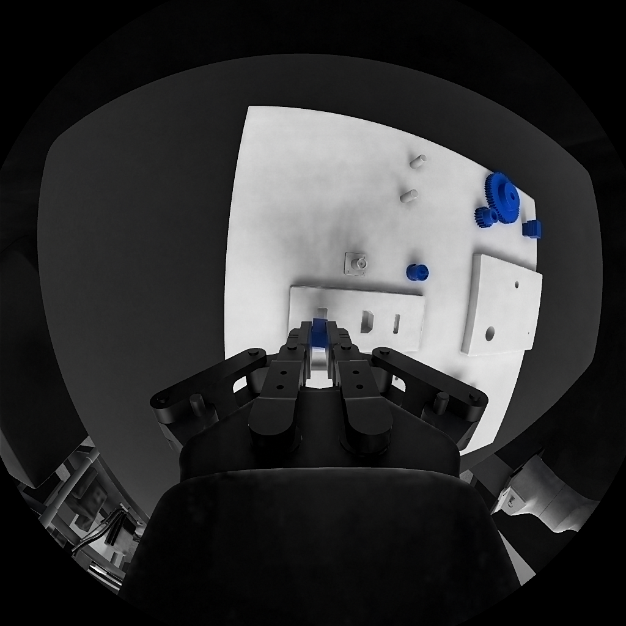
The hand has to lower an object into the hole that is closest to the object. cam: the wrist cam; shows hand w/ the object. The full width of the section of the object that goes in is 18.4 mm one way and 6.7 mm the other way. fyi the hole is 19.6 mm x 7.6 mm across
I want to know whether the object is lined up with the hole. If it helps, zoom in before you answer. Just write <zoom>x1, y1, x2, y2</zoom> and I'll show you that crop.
<zoom>280, 270, 380, 370</zoom>
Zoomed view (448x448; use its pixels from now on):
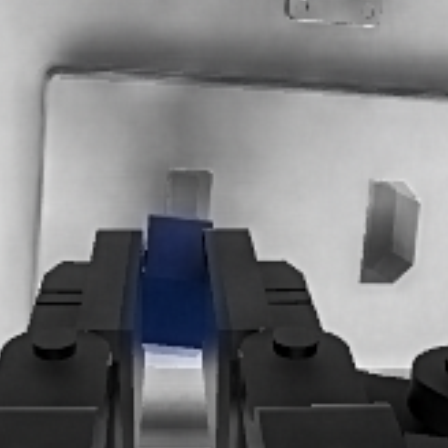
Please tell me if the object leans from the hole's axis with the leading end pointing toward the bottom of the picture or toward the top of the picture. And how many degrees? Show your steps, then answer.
Leading end at (172, 270)
20 mm back along its center line: (173, 302)
If it were straight, that would be at (197, 303)
The difference has a component of 1.9 px toward the top of the picture
At about 6.66 px/mm, that's 1.9 / 6.66 = 0.3 mm
Its rear end leans asin(0.3 / 20) = 1° that way, so its leading end points toward the bottom of the picture
Answer: 1° down
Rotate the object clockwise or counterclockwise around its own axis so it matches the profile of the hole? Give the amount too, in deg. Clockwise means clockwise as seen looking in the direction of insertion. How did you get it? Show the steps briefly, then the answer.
Across its leading end, its midline runs from (152, 268) to (193, 273)
Matched to the hole, that would run from (152, 269) to (193, 272)
So it's rolled about 2° clockwise
Answer: 2° counterclockwise
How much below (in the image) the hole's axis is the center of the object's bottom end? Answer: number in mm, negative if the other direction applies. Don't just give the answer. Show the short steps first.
Leading end at (172, 270), hole at (186, 227)
Gap along the axis ≈ 7.2 mm
Pushed straight in, it lands at (165, 260)
Its miss has a component of 33.0 px toward the bottom of the picture
Scale that way ≈ 5.79 px/mm
Offset = 33.0 / 5.79 = 5.7 mm
Answer: 5.7
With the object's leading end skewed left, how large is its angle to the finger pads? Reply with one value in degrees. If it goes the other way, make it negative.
0
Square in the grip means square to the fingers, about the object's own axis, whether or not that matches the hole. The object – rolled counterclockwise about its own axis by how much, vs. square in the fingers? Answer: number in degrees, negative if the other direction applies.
-7
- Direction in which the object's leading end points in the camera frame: [0.02, -0.16, 0.99]
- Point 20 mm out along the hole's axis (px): (211, 253)
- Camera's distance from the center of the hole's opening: 17.9 cm
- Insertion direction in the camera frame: [-0.15, -0.17, 0.97]
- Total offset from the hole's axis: 6.8 mm
